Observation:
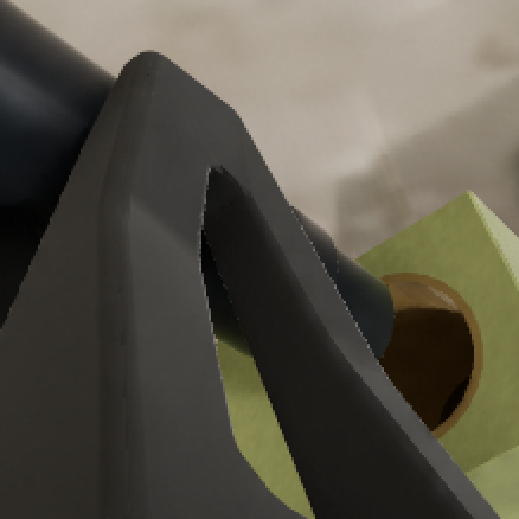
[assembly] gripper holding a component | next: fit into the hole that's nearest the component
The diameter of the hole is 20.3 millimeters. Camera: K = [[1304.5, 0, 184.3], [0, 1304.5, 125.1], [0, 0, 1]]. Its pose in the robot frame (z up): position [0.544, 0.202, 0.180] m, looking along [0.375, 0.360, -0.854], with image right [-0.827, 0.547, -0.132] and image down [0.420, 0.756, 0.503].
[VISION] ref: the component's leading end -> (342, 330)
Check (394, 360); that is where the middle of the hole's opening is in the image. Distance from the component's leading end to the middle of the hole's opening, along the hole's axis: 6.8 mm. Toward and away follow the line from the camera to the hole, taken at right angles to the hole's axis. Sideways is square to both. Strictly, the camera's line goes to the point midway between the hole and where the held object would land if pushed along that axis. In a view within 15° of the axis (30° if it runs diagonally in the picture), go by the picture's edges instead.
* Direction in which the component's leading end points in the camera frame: [0.66, 0.48, 0.57]

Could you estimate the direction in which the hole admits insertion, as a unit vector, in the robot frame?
[0.00, 0.87, -0.49]

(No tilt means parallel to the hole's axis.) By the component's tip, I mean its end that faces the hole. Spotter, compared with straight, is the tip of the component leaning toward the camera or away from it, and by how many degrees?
Toward the camera, 12°
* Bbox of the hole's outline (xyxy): [320, 282, 473, 444]
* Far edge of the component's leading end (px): (305, 306)
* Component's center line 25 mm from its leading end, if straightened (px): (236, 261)

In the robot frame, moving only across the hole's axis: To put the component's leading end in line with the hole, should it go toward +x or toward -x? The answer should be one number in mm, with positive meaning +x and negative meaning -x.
-3.0

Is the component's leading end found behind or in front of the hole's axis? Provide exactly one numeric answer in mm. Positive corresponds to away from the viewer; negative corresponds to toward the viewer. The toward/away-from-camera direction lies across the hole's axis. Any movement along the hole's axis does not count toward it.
4.3

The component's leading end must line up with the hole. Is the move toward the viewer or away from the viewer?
Toward
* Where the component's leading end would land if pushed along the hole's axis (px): (367, 346)
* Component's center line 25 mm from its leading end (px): (207, 240)
